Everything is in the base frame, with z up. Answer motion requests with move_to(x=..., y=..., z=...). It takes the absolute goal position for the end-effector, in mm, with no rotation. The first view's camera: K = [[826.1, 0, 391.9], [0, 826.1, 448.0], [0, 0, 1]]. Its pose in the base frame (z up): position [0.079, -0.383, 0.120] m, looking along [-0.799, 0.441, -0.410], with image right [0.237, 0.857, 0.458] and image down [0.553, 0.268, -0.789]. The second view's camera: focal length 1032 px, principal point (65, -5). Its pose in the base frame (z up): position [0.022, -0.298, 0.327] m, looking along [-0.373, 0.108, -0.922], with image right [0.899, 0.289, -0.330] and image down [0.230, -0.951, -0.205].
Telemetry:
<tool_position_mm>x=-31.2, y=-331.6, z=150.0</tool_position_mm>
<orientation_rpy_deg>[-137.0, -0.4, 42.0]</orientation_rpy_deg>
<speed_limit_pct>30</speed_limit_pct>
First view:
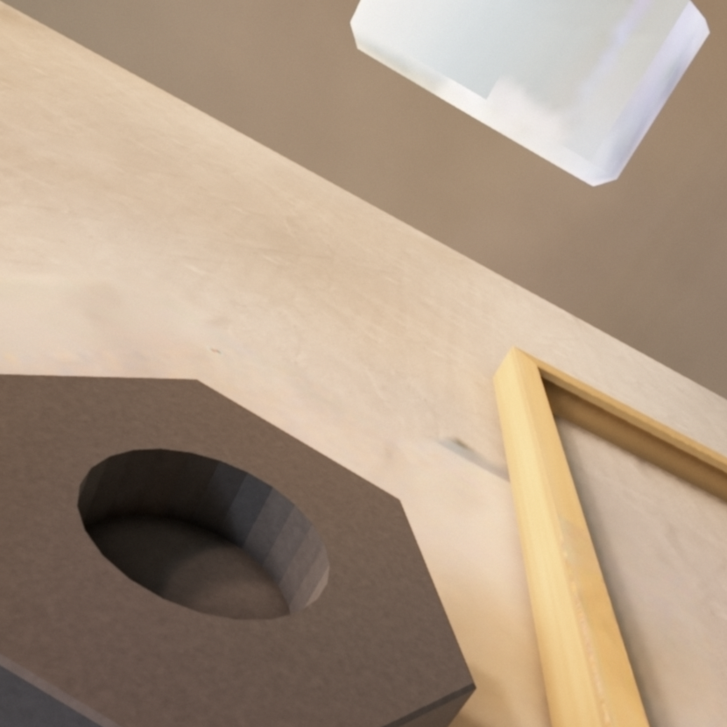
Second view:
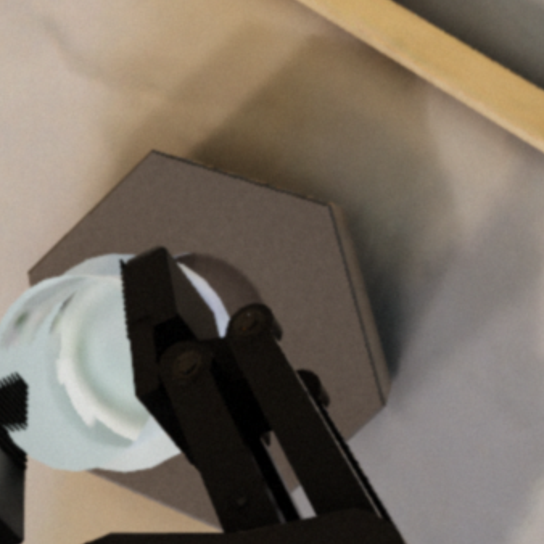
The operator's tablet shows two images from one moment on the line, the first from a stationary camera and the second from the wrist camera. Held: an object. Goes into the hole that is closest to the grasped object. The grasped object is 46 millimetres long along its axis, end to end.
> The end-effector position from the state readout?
x=-31.2, y=-331.6, z=150.0
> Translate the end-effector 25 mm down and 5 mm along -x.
move_to(x=-36.2, y=-331.6, z=125.0)
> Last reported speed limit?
30%
